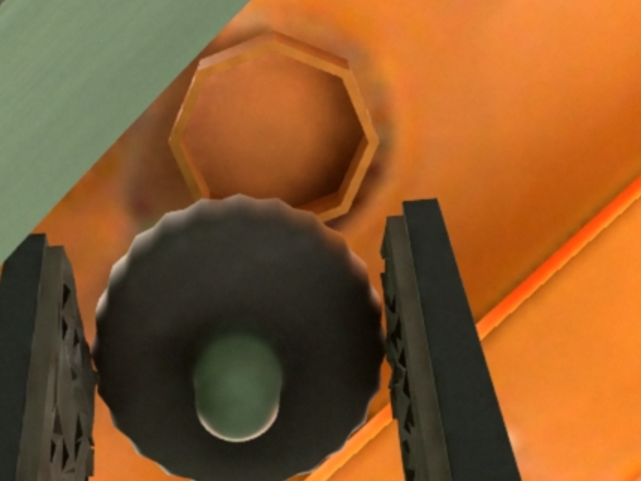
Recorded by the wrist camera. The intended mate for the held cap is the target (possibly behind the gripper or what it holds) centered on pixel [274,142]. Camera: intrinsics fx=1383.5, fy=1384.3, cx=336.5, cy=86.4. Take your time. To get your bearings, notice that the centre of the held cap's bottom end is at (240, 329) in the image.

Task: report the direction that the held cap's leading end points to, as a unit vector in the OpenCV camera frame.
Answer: [-0.05, -0.19, 0.98]
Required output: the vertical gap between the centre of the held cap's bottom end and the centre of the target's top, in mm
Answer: 32.4 mm
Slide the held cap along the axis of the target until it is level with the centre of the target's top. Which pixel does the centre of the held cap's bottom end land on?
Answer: (245, 236)
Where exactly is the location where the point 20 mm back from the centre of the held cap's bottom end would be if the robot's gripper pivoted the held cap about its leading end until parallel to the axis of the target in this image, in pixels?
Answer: (236, 406)
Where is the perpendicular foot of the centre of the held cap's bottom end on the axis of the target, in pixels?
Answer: (274, 221)
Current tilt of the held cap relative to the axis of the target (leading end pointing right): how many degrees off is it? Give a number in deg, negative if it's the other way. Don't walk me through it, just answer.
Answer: 0
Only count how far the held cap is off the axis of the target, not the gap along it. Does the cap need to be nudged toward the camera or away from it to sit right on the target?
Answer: Toward it
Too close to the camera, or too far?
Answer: Too far.
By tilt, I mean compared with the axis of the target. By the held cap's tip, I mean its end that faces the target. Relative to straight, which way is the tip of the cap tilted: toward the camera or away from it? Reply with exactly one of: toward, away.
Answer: away
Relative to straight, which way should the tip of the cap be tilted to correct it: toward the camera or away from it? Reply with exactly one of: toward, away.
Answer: toward
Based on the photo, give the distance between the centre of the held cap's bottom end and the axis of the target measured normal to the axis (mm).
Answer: 15.1 mm
